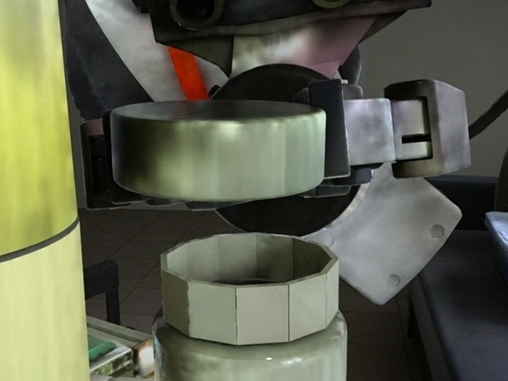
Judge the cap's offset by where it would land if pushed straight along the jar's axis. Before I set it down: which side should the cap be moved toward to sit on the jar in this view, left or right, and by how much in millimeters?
Right, 6 millimeters
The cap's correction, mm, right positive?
6 mm
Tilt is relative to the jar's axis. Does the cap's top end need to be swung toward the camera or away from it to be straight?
The top end needs to be swung away from the camera.
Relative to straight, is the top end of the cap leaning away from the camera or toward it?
It leans 1.7 degrees toward the camera.
